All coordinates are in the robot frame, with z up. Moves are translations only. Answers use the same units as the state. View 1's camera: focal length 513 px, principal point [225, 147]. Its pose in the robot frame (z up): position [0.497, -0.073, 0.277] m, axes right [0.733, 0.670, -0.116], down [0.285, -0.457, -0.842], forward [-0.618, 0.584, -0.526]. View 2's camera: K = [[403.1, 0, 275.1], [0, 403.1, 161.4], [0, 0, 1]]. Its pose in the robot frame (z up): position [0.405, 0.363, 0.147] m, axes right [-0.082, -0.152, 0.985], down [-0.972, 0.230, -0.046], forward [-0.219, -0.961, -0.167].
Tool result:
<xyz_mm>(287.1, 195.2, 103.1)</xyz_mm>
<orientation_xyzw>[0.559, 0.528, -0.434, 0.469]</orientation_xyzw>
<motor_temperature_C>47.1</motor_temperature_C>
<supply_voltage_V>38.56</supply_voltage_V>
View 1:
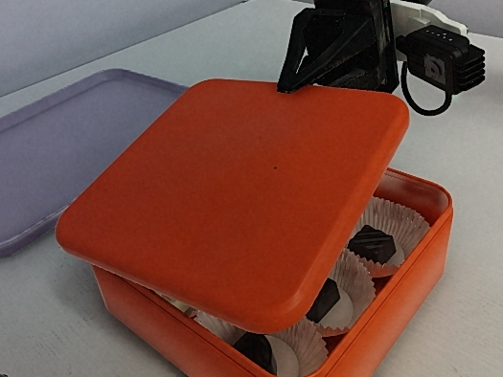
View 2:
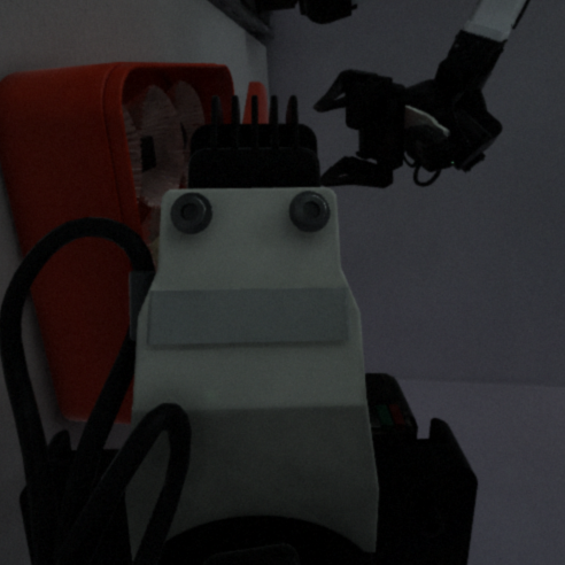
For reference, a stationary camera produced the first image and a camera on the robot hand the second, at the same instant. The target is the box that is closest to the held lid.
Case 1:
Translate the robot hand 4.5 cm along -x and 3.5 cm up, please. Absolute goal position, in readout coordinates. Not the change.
(242.1, 195.2, 138.1)
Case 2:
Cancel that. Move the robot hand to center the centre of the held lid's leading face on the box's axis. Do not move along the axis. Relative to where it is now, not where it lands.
(24.6, 1.9, 0.0)
